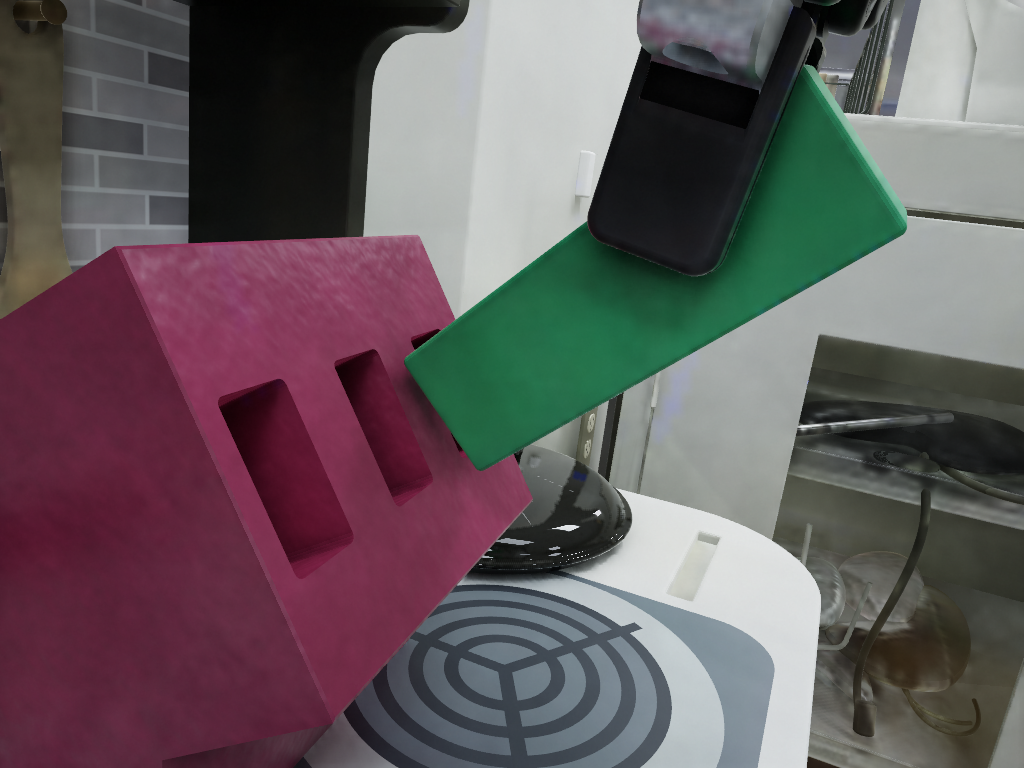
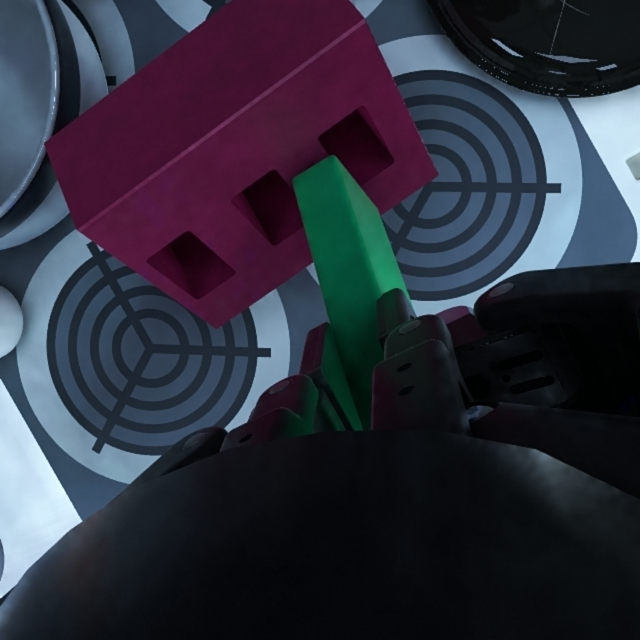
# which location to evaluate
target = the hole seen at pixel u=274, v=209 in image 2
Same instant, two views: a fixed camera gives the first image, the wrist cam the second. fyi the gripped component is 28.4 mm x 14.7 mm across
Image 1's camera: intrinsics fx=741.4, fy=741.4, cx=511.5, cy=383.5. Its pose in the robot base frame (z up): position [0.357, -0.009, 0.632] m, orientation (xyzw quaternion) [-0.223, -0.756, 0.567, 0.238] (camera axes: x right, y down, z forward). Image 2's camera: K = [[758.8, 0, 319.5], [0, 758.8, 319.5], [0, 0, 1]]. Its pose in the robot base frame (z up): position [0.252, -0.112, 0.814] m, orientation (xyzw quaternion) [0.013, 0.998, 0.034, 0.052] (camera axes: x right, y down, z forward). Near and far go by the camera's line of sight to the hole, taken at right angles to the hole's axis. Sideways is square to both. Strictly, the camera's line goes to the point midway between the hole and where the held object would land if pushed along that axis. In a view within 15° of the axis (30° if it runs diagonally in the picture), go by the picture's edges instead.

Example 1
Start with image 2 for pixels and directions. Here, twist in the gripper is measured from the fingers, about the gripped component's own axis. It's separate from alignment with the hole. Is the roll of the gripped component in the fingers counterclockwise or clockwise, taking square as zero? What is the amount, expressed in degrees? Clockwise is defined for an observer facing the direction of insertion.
Counterclockwise, 6 deg
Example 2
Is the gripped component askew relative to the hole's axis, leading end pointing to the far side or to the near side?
Far side
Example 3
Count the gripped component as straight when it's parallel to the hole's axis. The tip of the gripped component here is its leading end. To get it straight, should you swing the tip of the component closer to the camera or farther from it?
closer
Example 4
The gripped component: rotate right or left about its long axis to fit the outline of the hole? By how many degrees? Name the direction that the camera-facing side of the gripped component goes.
Right, 5 deg
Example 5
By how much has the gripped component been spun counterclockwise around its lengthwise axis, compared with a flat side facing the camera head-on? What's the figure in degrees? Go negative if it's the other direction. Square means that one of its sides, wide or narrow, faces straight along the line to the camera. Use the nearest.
17
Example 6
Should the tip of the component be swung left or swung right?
It should be swung left.
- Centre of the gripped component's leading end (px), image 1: [455, 405]
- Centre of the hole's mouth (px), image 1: [386, 424]
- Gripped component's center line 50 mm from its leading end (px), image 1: [642, 283]
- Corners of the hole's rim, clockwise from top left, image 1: [332, 361], [376, 347], [434, 481], [397, 508]
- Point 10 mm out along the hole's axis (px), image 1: [427, 407]
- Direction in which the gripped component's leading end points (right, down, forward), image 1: [-0.70, 0.45, 0.56]
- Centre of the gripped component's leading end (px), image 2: [335, 193]
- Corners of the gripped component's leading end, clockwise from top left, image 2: [289, 177], [333, 151], [378, 208], [338, 231]
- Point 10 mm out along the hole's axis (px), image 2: [287, 232]
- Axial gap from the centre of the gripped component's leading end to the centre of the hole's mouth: 6.3 mm
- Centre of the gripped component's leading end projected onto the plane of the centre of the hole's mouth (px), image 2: [326, 179]
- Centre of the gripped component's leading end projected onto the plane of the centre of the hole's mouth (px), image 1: [432, 415]
